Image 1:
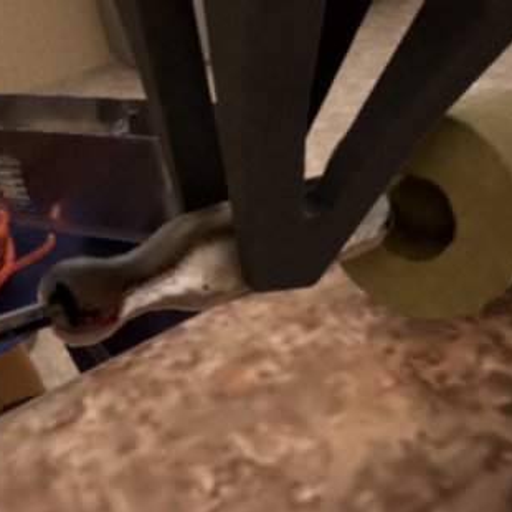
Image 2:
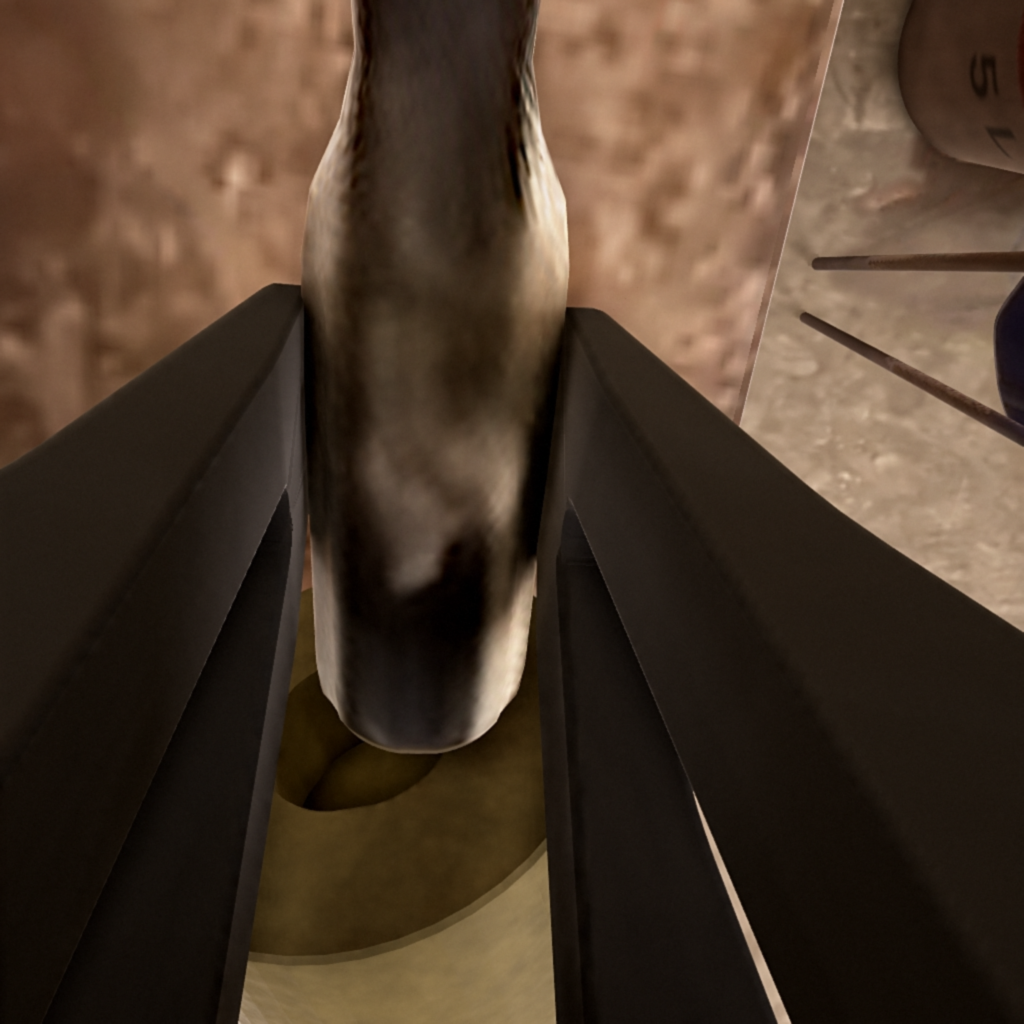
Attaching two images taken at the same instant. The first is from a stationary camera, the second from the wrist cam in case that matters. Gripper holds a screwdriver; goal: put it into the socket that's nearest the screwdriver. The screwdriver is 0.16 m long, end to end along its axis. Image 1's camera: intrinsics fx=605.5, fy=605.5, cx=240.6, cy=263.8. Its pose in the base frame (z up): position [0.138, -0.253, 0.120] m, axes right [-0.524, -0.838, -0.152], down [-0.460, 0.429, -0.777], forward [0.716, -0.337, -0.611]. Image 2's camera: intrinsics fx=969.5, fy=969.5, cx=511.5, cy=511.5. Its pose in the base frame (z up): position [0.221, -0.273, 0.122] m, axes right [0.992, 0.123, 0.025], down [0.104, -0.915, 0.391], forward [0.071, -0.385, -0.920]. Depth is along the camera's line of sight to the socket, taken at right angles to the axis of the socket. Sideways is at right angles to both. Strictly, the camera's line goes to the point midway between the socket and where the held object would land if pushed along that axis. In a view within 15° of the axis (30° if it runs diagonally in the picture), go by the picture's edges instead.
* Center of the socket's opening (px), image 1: (409, 219)
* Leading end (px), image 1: (370, 204)
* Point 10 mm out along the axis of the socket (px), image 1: (386, 234)
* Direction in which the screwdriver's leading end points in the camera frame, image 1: [0.82, -0.29, 0.49]
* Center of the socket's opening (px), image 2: (360, 724)
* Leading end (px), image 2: (420, 701)
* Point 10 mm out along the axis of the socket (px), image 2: (331, 652)
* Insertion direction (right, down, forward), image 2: [0.17, 0.78, 0.60]
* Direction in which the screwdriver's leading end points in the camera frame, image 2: [-0.07, 0.82, 0.56]
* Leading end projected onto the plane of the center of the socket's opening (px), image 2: (431, 735)
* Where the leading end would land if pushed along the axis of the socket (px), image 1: (382, 198)
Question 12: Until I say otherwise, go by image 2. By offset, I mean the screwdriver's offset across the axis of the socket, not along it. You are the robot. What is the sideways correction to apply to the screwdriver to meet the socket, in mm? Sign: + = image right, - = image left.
-6 mm
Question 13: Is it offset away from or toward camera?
Toward
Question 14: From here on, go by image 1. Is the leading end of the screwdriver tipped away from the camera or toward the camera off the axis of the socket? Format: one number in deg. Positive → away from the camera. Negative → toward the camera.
-12
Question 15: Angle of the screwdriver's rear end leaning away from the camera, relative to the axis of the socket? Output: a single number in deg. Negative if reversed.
+12
